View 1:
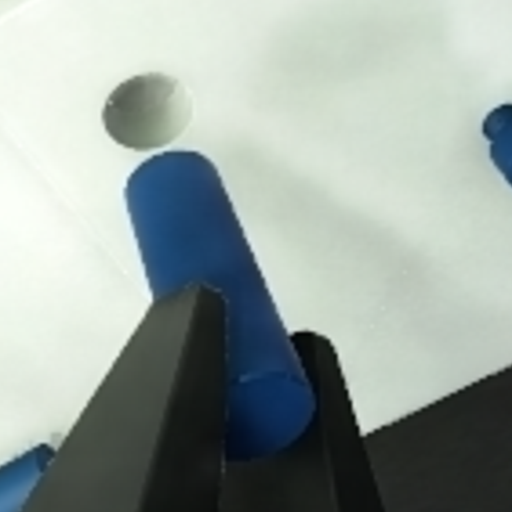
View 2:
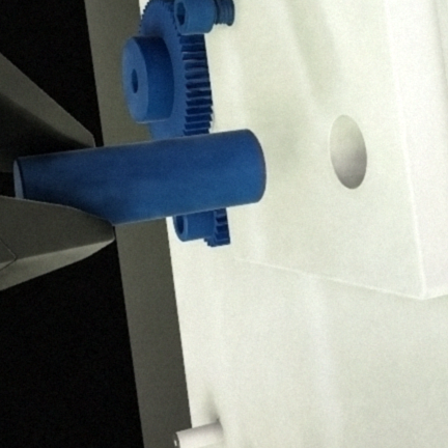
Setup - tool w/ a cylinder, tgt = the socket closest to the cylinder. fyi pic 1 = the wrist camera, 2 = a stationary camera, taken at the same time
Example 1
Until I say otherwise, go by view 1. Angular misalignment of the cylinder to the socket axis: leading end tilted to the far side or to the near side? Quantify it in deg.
1 deg to the far side

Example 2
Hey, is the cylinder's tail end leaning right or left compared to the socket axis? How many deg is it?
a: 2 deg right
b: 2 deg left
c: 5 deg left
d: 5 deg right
a

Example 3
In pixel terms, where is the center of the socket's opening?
(148, 113)

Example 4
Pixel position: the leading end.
(172, 188)

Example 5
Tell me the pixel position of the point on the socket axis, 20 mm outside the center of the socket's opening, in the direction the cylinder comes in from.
(167, 177)

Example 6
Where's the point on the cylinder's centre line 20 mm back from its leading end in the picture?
(199, 267)

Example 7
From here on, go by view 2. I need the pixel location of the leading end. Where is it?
(252, 165)

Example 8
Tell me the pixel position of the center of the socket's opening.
(346, 151)

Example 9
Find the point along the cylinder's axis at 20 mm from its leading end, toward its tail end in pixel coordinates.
(163, 178)

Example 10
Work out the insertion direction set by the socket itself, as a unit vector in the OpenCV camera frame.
[0.91, -0.10, 0.39]

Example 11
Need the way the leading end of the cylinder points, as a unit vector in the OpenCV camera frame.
[0.93, -0.11, 0.36]

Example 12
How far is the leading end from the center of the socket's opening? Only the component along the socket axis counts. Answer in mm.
23.3 mm

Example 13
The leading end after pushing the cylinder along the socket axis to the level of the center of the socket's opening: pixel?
(346, 152)

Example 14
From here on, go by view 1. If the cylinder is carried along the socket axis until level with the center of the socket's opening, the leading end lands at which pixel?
(149, 112)
